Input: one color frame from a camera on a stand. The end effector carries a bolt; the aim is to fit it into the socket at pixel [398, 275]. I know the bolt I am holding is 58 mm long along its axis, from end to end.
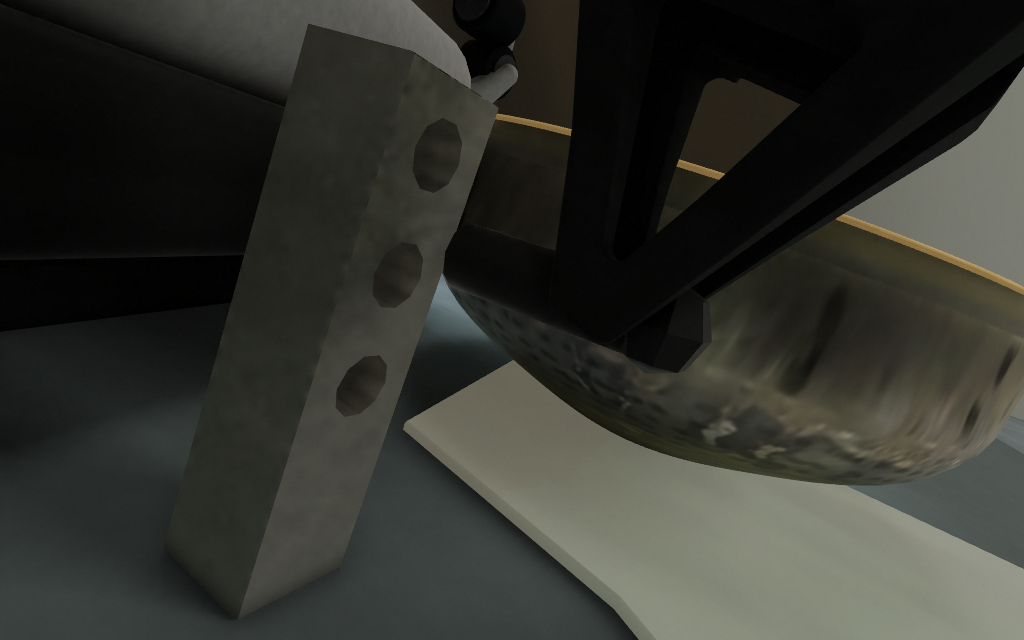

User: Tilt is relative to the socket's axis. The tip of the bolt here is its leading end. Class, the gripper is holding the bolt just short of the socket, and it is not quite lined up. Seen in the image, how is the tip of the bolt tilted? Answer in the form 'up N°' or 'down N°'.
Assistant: down 4°

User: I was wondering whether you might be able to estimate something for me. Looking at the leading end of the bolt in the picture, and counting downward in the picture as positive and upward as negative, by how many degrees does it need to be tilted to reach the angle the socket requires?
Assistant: -4°

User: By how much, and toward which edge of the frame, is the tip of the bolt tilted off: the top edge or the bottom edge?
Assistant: 4° toward the bottom edge

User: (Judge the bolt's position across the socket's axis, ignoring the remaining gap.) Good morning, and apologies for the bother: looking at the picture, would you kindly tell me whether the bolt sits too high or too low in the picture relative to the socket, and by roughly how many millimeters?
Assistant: Too high, by 11.1 mm

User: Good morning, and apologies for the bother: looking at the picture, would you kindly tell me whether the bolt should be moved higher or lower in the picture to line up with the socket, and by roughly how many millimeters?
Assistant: Lower, by 11.1 mm

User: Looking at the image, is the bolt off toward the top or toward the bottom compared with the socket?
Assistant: It's off toward the top of the image.
